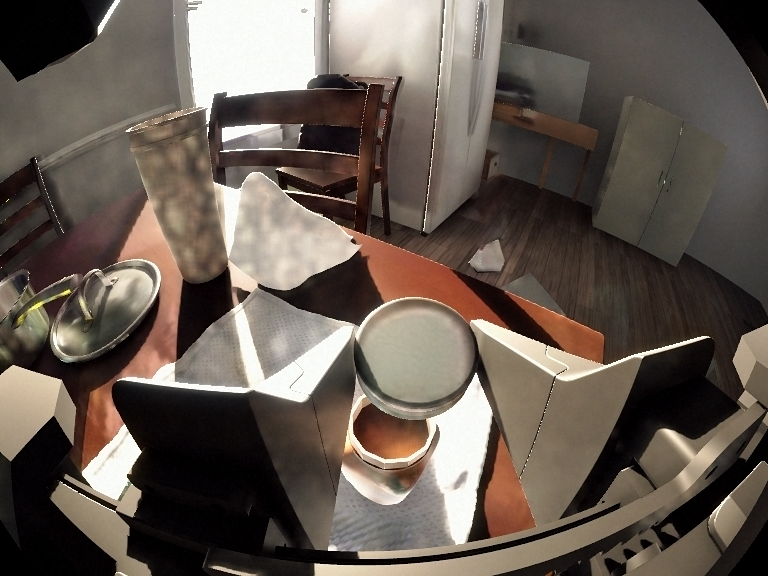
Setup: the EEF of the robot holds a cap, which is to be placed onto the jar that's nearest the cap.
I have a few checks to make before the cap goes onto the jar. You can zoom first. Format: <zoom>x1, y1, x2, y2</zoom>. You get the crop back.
<zoom>310, 240, 560, 490</zoom>
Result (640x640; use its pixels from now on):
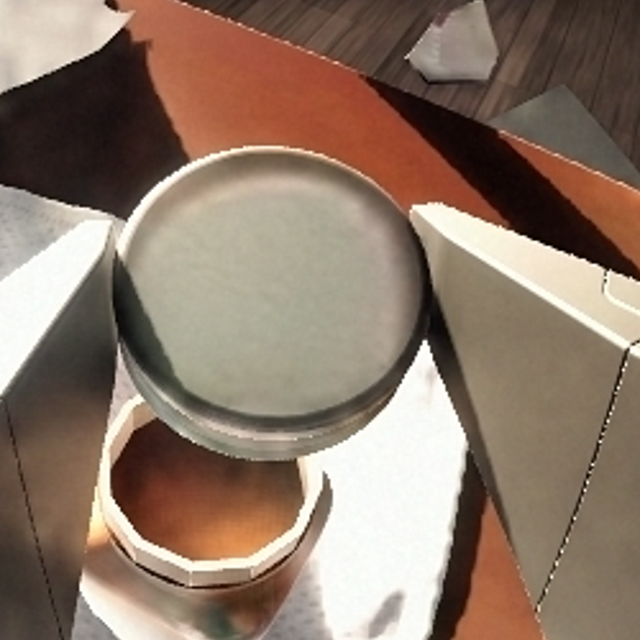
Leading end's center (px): (267, 316)
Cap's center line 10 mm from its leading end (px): (273, 284)
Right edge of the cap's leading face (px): (413, 337)
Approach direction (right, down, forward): [-0.04, 0.76, 0.65]
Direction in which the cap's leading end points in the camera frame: [0.01, 0.63, 0.78]
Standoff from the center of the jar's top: 26.9 mm
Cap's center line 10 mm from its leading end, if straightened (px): (276, 272)
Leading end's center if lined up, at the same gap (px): (224, 382)
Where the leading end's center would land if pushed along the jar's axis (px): (248, 407)
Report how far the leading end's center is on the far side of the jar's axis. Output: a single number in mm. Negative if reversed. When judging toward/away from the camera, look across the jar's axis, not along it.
11.9
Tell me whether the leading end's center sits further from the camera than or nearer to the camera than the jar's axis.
Further
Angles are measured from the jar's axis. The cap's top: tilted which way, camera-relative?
Toward the camera.
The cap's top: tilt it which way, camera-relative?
Away from the camera.
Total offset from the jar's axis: 12.6 mm
